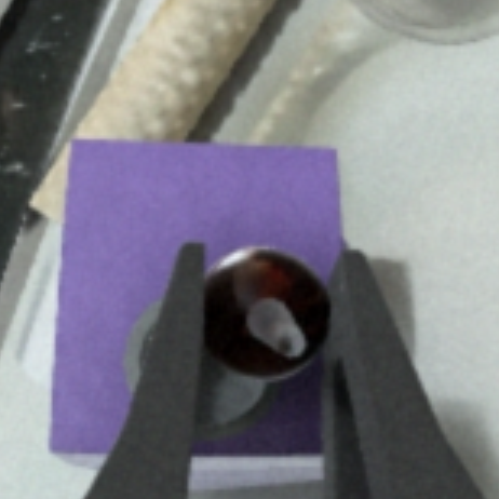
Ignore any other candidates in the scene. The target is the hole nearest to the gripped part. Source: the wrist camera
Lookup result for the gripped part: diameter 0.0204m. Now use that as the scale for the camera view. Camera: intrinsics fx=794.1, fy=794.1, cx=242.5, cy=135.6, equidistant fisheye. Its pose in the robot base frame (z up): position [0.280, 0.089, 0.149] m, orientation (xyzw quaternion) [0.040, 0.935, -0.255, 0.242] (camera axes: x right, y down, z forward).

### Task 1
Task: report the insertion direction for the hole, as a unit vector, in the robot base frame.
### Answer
[0.56, -0.03, -0.83]
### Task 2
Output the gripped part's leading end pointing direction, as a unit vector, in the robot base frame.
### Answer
[0.52, -0.39, -0.76]
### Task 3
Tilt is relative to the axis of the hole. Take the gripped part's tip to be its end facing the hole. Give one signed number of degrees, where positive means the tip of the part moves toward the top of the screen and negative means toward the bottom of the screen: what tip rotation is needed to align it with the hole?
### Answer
-21
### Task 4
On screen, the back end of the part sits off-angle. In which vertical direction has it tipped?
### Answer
Down
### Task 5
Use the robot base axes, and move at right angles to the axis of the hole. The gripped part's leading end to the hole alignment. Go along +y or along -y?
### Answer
+y
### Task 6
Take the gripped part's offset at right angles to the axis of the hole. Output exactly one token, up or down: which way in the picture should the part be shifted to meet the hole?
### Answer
down
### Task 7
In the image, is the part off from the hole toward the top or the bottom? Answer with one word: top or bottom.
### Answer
top
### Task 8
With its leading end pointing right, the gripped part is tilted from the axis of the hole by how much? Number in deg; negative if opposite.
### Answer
+1
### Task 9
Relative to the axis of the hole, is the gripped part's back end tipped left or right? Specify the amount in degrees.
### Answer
left, 1 deg
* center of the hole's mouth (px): (204, 361)
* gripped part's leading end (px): (256, 306)
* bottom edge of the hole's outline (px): (203, 426)
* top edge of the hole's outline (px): (205, 299)
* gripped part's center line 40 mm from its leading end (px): (288, 340)
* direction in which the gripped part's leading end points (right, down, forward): [-0.08, 0.11, 0.99]
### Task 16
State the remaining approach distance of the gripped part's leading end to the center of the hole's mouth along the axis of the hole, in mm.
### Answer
Can't tell exactly when looking along the axis: roughly 0 to 13 mm. A look from the side would settle it.
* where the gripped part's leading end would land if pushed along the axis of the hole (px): (252, 315)
